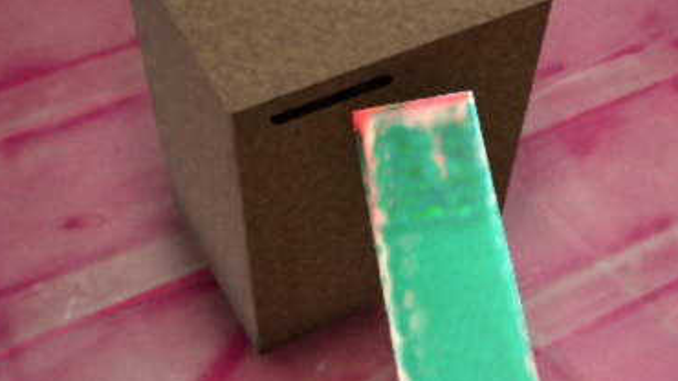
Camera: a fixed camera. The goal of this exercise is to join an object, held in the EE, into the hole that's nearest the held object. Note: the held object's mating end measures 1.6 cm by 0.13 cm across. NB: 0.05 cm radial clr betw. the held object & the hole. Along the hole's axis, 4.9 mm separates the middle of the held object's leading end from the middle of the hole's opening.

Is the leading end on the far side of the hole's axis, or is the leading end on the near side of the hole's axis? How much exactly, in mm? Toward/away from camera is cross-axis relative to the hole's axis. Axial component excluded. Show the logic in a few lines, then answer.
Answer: Leading end at (412, 102), hole at (333, 99)
Gap along the axis ≈ 4.9 mm
Pushed straight in, it lands at (393, 74)
Its miss has a component of 11.1 px to the far side
Scale that way ≈ 4.39 px/mm
Offset = 11.1 / 4.39 = 2.5 mm
So: far side, 2.5 mm
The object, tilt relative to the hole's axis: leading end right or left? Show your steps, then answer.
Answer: Leading end at (412, 102)
30 mm back along its center line: (461, 307)
If it were straight, that would be at (535, 288)
The difference has a component of 71.4 px left
At about 8.54 px/mm, that's 71.4 / 8.54 = 8.4 mm
Its rear end leans asin(8.4 / 30) = 16° that way, so its leading end points right
So: right
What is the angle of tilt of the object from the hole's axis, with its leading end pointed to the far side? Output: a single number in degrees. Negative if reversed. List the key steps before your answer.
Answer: If it were straight, the object would be seen about 59° from end-on
It's seen about 52° from end-on
Its rear end leans 59 - 52 = 7° to the near side, so its leading end points to the far side
So: 7
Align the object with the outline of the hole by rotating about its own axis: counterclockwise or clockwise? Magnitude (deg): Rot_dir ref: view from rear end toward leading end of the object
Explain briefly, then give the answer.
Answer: Across its leading end, its midline runs from (353, 112) to (469, 93)
Matched to the hole, that would run from (353, 108) to (469, 97)
So it's rolled about 6° counterclockwise
So: clockwise, 6°
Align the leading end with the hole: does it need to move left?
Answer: yes
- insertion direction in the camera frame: [-0.53, -0.79, 0.30]
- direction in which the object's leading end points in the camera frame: [-0.25, -0.87, 0.43]
